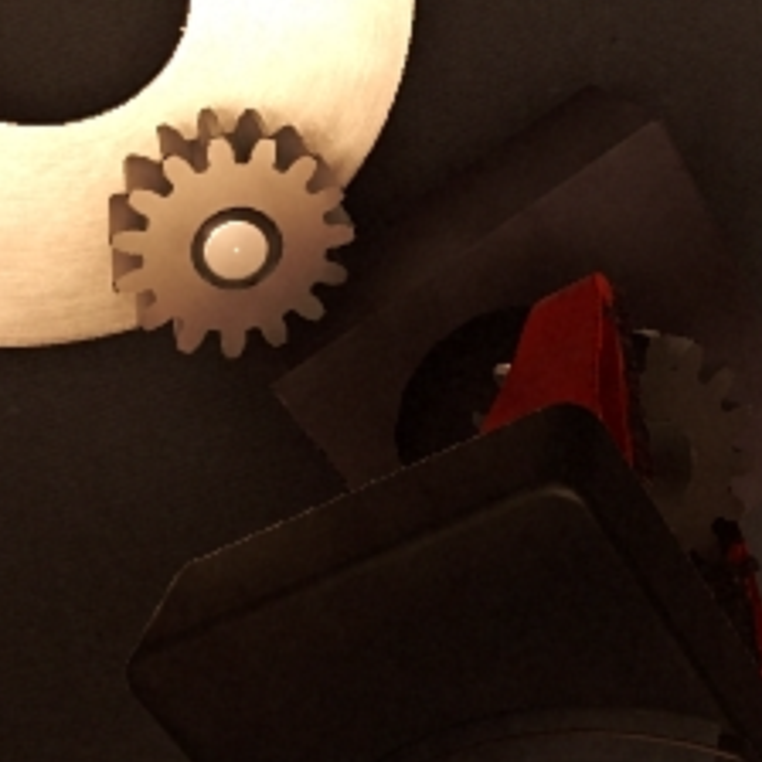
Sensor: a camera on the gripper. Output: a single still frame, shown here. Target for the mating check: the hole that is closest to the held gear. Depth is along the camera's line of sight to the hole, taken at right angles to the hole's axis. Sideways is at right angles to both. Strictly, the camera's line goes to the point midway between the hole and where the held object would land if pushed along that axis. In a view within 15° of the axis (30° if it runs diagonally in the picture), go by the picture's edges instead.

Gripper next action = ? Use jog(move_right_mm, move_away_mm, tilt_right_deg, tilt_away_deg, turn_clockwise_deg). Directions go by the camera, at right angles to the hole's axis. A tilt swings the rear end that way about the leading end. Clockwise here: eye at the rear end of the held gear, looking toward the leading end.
jog(-6.8, 6.4, -16, 5, 0)
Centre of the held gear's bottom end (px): (573, 437)
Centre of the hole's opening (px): (509, 415)
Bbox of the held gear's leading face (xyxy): [466, 318, 668, 560]
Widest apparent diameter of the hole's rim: 237 px
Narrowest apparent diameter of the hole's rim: 195 px
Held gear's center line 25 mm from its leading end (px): (655, 468)
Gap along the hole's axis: 29 mm
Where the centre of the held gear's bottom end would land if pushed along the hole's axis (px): (520, 371)
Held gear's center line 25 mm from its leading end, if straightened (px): (630, 509)
